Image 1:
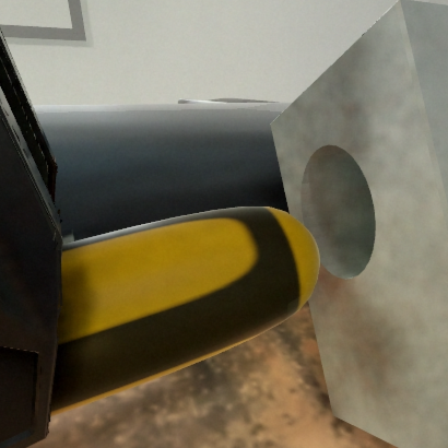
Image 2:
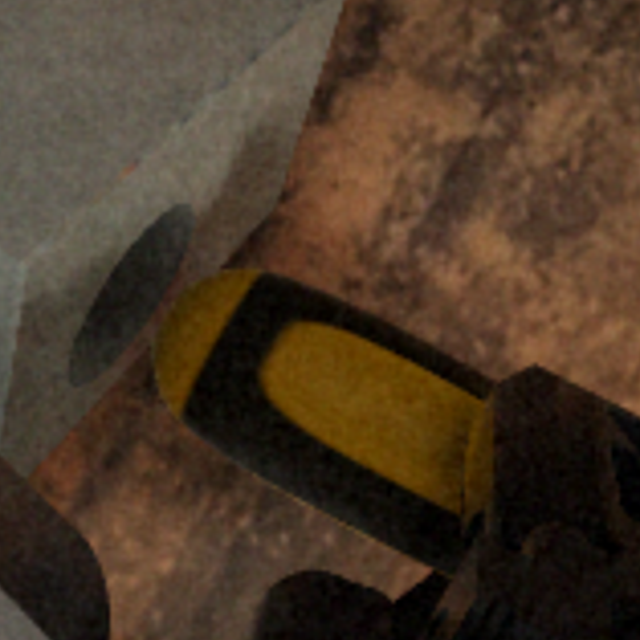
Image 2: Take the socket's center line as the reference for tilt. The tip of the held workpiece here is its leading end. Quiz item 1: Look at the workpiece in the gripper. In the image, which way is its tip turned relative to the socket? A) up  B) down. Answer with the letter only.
B
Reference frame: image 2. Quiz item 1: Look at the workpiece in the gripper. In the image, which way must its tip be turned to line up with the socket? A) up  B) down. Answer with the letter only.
A
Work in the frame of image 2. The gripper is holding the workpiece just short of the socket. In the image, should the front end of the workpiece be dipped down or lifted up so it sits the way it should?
up
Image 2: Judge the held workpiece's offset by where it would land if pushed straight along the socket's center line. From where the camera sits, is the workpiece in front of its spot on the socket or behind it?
behind
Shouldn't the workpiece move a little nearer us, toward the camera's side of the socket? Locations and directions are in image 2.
Yes
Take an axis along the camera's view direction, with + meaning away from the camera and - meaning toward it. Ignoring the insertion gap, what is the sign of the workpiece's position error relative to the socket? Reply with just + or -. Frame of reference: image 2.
+
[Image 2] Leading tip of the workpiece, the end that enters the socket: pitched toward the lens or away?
Toward the lens
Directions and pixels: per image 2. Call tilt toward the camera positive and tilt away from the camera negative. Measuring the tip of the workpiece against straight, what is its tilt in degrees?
+4.3°
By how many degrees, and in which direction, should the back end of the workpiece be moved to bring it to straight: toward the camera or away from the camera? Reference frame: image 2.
4.3°, toward the camera
